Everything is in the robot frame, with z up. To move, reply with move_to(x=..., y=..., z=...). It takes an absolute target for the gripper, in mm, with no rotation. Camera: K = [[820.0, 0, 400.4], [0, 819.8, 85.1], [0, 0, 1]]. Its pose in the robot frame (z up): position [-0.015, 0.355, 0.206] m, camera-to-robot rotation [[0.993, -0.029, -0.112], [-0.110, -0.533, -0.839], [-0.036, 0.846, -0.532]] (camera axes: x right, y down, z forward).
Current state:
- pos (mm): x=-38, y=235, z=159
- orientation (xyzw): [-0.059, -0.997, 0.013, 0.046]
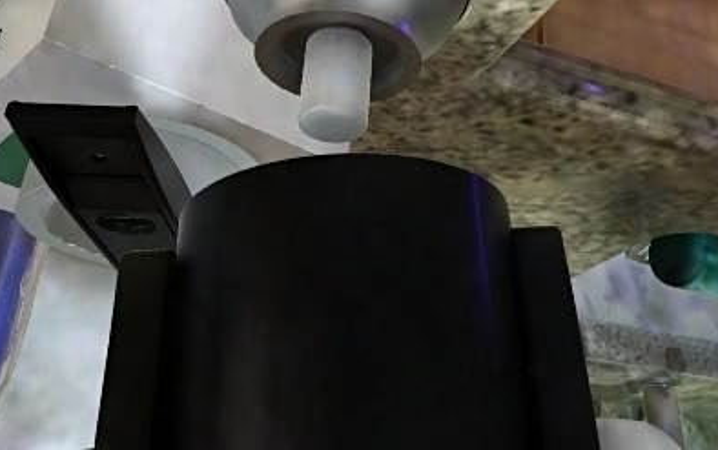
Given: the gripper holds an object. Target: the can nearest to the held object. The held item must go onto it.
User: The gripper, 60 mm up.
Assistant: move_to(x=-38, y=235, z=219)
